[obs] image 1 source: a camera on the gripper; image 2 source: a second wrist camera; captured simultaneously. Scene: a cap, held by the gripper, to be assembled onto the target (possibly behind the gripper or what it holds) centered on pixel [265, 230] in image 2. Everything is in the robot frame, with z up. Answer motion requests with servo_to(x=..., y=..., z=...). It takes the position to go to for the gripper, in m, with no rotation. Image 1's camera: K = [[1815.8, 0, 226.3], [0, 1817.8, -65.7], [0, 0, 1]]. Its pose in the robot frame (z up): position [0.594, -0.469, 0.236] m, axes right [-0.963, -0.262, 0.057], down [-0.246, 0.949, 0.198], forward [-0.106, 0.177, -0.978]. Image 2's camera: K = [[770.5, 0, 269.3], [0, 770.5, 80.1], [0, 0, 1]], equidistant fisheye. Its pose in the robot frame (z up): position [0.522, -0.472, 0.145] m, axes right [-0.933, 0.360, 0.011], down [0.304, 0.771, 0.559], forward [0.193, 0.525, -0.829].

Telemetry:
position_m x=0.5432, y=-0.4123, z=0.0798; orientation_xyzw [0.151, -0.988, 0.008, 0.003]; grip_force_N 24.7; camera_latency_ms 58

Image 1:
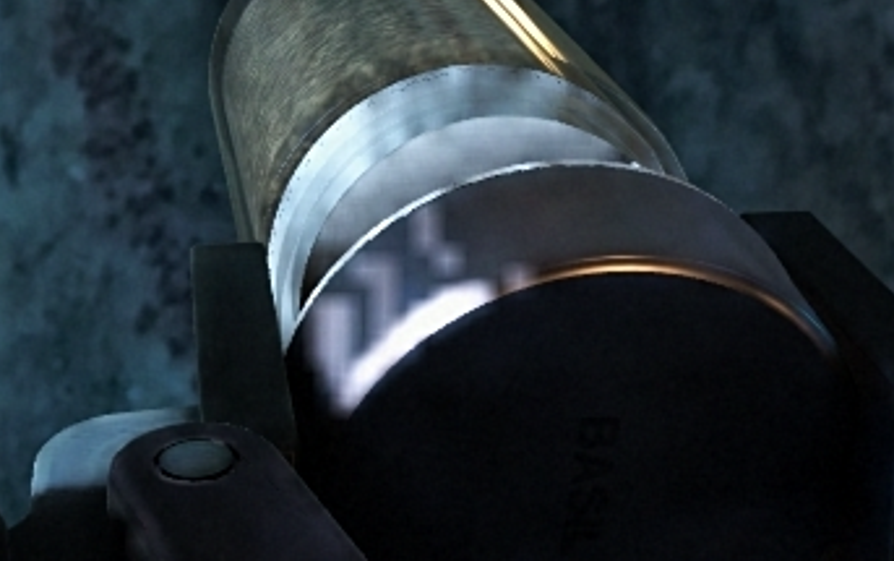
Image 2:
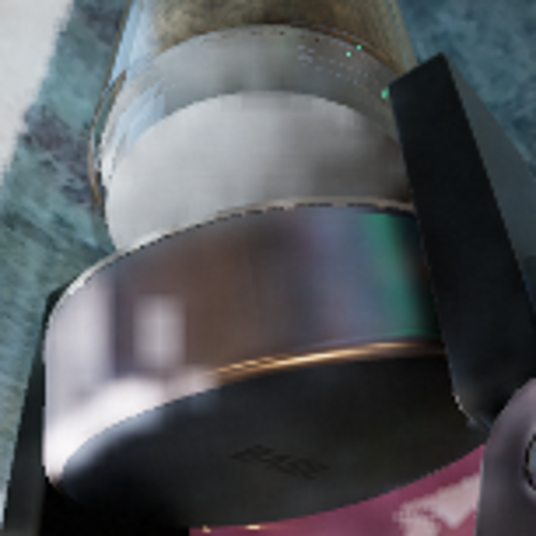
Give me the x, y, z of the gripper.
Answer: x=0.5432, y=-0.4123, z=0.0798
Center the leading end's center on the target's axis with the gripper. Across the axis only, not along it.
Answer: servo_to(x=0.5435, y=-0.4127, z=0.0798)
